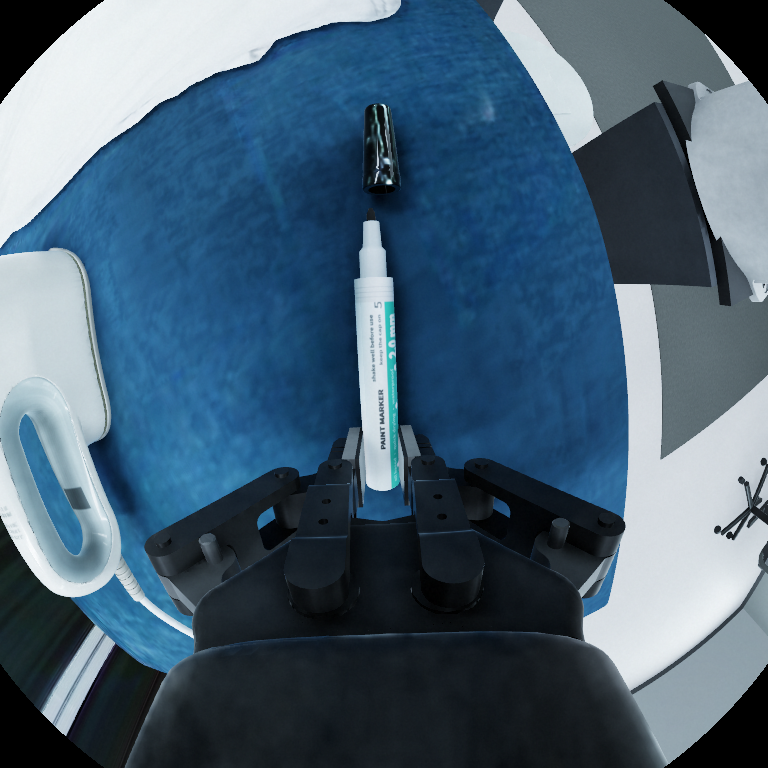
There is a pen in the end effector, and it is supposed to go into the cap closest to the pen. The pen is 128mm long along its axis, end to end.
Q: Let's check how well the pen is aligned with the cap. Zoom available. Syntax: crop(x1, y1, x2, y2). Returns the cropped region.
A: crop(300, 150, 430, 280)
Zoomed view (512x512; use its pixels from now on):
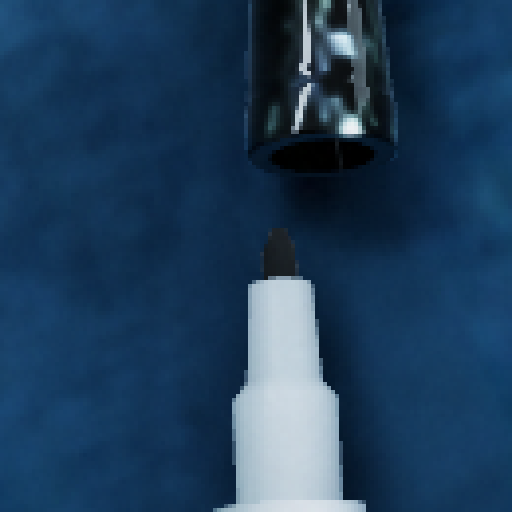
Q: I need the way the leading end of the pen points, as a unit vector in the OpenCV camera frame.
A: [-0.04, -0.97, -0.23]
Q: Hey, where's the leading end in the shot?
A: (278, 229)
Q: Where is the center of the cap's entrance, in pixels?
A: (322, 156)
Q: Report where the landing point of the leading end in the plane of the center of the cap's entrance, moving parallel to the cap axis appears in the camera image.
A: (275, 163)
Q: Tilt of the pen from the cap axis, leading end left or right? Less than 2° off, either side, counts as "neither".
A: neither
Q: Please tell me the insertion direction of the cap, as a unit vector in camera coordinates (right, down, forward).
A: [-0.05, -0.97, -0.25]
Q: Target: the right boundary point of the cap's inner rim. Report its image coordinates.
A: (376, 154)
